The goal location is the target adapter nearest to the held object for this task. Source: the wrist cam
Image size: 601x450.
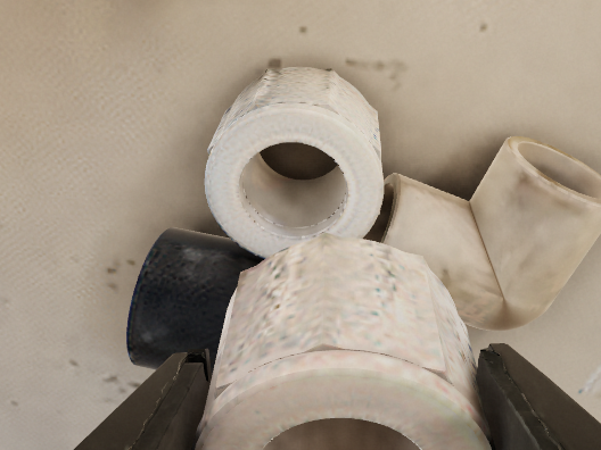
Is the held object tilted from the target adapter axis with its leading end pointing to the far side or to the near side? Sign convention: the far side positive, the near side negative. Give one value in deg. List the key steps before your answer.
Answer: If it were straight, the held object would be seen about 41° from end-on
It's seen about 42° from end-on
Its back end leans 42 - 41 = 1° to the far side, so its leading end points to the near side
Answer: -1

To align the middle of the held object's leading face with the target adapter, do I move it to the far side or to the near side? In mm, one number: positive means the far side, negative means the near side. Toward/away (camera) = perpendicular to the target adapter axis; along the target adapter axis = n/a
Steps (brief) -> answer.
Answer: Leading end at (341, 334), target adapter at (292, 191)
Gap along the axis ≈ 35.9 mm
Pushed straight on, it lands at (343, 218)
Its miss has a component of 22.1 px to the far side
Scale that way ≈ 4.14 px/mm
Offset = 22.1 / 4.14 = 5.3 mm
Answer: -5.3

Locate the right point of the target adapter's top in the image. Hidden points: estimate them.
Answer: (383, 199)
